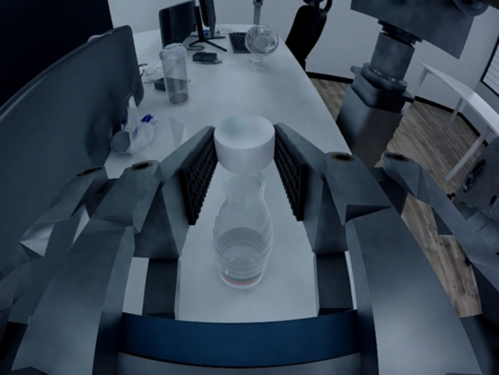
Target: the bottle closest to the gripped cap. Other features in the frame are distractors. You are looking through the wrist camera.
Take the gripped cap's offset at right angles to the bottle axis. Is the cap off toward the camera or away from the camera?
away from the camera

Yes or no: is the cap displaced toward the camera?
No

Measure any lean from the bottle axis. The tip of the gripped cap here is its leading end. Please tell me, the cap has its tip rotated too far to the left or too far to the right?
Too far to the right.
